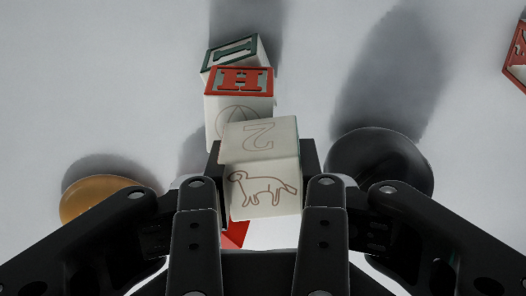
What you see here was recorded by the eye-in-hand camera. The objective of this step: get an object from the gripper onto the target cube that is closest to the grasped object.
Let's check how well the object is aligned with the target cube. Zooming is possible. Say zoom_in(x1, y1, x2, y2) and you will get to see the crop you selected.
zoom_in(140, 30, 340, 230)
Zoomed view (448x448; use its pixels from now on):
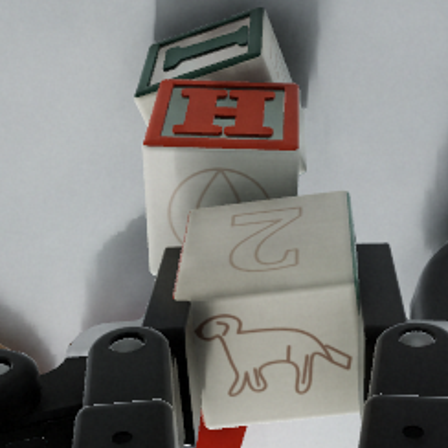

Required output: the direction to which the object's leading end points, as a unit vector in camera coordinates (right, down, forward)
[0.02, -0.54, 0.84]

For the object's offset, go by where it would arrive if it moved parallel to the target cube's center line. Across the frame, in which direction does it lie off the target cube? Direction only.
right

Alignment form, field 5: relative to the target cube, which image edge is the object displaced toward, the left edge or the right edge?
Right edge

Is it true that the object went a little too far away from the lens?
Yes

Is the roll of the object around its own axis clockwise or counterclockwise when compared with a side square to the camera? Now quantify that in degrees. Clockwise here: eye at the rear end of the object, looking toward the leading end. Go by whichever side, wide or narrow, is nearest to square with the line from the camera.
Counterclockwise, 10°

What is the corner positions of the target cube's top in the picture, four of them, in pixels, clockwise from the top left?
(140, 143), (300, 148), (294, 282), (148, 278)

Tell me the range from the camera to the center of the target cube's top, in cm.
18.8 cm

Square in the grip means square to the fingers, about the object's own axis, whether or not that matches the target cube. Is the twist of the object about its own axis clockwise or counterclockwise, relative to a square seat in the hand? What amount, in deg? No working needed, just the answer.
Counterclockwise, 7°

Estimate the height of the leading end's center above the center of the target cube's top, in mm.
3.8 mm

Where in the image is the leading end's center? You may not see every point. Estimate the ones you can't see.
(279, 262)

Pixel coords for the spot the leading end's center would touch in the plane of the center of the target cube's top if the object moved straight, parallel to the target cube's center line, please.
(279, 251)

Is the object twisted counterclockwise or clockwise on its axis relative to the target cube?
Counterclockwise

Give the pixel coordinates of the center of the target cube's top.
(220, 216)

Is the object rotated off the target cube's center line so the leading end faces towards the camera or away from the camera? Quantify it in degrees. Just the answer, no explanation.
Away, 1°
